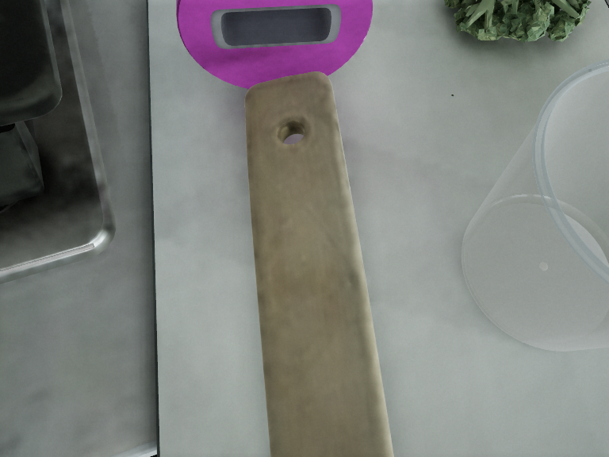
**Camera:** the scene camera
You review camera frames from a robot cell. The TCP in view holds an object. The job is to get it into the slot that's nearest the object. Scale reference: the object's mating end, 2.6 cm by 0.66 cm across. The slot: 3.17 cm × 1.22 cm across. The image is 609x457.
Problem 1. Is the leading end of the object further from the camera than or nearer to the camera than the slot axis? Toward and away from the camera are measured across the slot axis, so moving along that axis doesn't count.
further
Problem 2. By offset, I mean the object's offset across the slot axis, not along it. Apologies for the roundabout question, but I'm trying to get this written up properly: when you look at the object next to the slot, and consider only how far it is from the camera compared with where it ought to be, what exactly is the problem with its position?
It's too far from the camera
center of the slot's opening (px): [276, 27]
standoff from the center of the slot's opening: 13.4 mm
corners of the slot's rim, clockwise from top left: [218, 12], [333, 7], [329, 40], [224, 46]
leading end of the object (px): [287, 81]
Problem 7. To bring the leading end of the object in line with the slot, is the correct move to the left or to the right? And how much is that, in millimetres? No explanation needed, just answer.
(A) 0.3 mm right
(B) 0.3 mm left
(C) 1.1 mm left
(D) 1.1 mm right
C
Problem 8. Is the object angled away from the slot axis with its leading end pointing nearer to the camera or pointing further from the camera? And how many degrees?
further, 1 degree
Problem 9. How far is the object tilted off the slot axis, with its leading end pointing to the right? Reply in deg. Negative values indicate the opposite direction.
0
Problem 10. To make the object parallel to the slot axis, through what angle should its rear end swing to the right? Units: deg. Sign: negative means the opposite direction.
0
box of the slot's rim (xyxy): [218, 7, 333, 46]
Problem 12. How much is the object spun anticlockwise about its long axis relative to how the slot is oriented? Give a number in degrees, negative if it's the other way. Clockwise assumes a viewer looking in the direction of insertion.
+13
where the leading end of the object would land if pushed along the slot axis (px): [282, 46]
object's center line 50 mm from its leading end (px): [305, 238]
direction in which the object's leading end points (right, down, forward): [-0.10, -0.91, 0.40]
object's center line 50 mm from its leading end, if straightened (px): [306, 239]
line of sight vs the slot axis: 44 degrees
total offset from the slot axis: 7.4 mm
